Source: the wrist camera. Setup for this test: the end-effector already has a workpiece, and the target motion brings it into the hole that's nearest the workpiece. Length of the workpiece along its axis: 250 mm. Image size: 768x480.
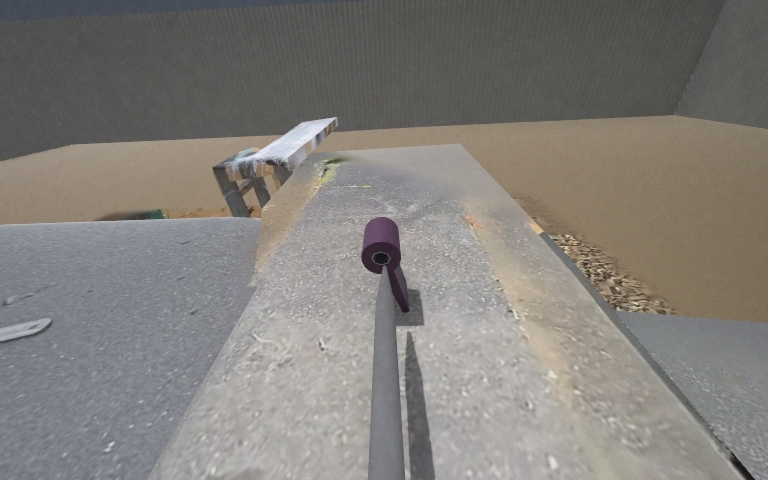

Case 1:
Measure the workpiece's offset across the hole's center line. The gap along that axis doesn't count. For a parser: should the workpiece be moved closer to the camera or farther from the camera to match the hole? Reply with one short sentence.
It should be moved closer to the camera.

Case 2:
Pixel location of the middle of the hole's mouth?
(381, 258)

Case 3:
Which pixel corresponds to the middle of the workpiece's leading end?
(384, 267)

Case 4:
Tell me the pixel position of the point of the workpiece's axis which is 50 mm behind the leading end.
(385, 350)

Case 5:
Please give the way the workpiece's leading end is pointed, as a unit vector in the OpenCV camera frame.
[0.00, -0.52, 0.86]

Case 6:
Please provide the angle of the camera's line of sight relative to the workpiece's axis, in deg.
36.6°

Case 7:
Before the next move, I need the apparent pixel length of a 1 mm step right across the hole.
1.9

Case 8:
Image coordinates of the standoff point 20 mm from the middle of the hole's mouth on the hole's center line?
(380, 283)

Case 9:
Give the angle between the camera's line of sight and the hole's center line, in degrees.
34.5°

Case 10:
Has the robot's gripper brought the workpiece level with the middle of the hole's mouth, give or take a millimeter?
no

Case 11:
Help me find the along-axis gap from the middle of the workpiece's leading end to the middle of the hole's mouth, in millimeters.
5.2 mm

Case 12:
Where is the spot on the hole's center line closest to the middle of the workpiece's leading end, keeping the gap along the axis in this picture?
(381, 264)

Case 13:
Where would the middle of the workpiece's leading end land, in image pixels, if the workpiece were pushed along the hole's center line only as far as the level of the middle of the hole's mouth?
(384, 261)
